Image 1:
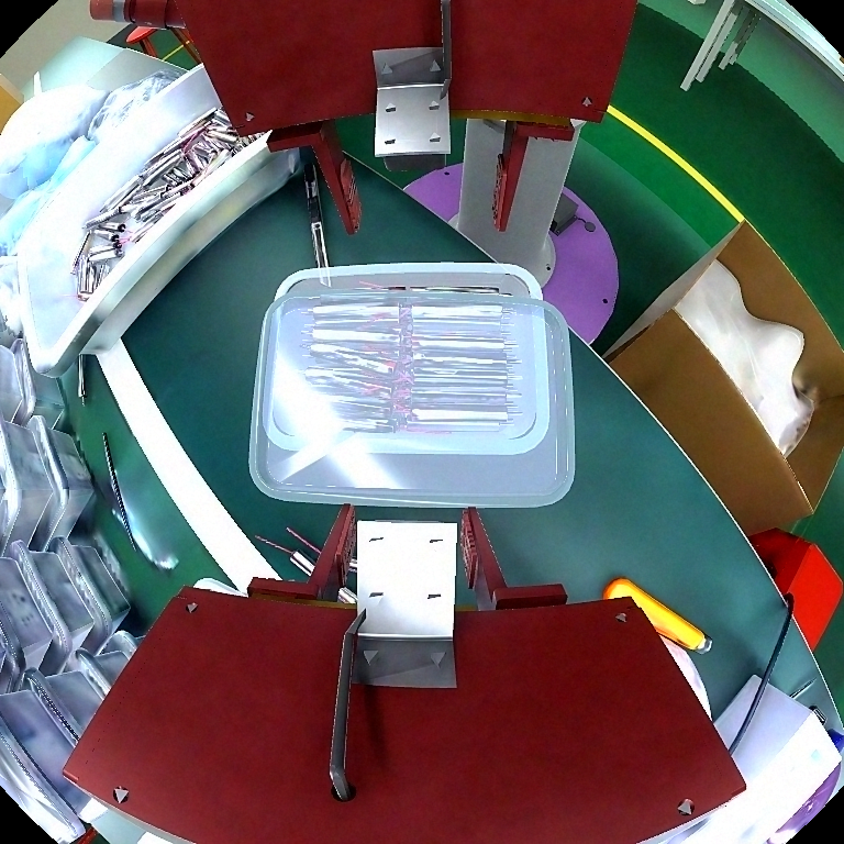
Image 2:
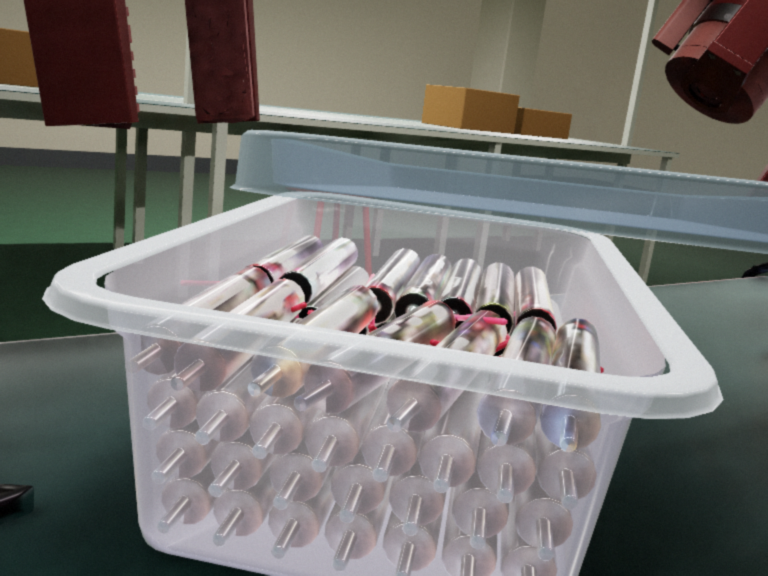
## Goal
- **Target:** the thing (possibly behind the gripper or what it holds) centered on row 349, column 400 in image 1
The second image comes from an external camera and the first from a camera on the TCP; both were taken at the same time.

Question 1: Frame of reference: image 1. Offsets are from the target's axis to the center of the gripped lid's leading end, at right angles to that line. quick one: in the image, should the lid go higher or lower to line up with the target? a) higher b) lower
a
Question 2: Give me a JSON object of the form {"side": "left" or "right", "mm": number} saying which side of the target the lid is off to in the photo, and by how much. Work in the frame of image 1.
{"side": "right", "mm": 9.3}
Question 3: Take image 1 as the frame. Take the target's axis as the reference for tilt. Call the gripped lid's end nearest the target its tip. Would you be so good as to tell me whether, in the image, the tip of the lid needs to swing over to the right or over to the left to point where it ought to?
It needs to swing 6° over to the right.
